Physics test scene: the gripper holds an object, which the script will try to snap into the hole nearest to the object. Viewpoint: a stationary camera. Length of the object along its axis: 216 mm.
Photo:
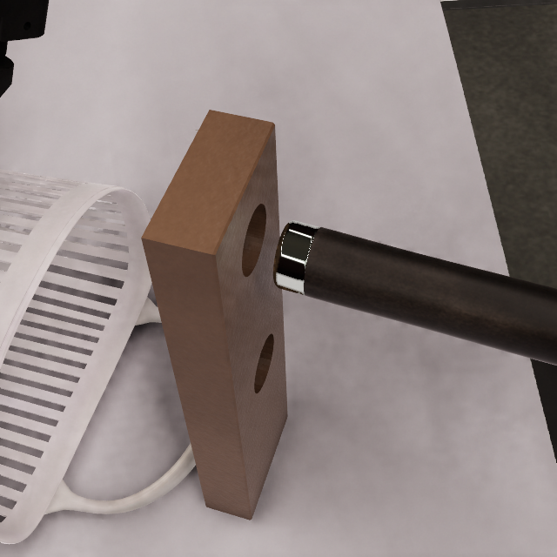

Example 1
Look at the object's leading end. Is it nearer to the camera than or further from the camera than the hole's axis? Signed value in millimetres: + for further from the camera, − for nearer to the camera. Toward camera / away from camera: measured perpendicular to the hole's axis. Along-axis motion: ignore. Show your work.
Leading end at (281, 253), hole at (254, 240)
Gap along the axis ≈ 8.0 mm
Pushed straight in, it lands at (253, 246)
Its miss has a component of 0.4 px further from the camera
Scale that way ≈ 0.89 px/mm
Offset = 0.4 / 0.89 = 0.4 mm
So: 0.4

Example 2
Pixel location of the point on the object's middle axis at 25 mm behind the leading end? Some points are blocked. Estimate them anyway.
(371, 275)

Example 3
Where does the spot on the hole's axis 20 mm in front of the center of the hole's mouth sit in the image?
(325, 256)

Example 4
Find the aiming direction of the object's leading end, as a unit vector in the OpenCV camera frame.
[-0.95, -0.24, 0.20]

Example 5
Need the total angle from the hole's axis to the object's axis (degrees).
1
